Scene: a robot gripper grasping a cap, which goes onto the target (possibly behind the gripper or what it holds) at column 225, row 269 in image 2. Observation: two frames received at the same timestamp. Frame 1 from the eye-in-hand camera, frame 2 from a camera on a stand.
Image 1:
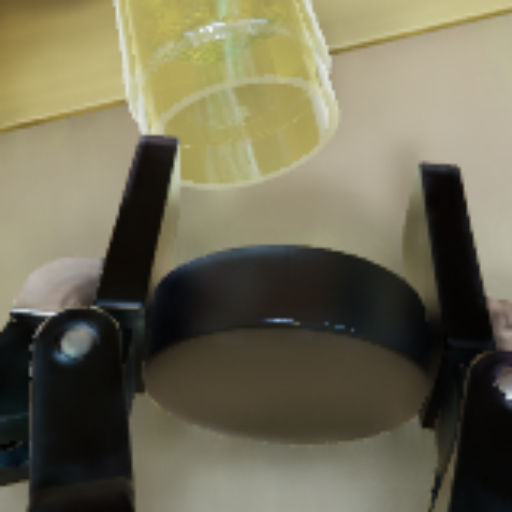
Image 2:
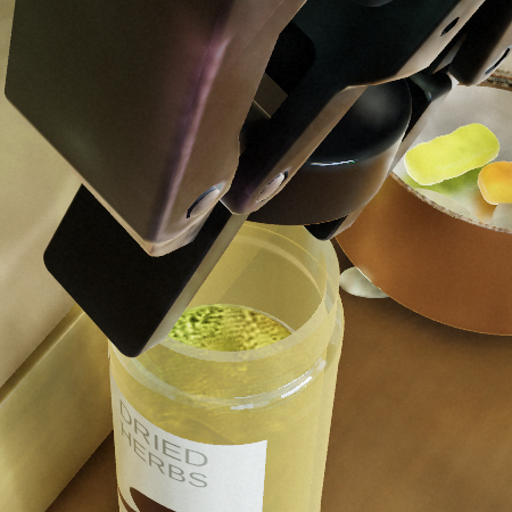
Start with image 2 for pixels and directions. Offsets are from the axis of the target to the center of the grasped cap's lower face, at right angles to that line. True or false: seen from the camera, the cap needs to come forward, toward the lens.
False

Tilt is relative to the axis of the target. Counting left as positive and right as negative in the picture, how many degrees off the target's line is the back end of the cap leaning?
-14°

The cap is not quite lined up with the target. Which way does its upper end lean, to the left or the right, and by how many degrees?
To the right, 14°

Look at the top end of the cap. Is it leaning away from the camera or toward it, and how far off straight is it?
Away from the camera, 8 degrees

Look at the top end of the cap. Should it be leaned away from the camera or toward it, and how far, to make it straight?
Toward the camera, 8 degrees

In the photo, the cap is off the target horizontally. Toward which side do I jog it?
The left side
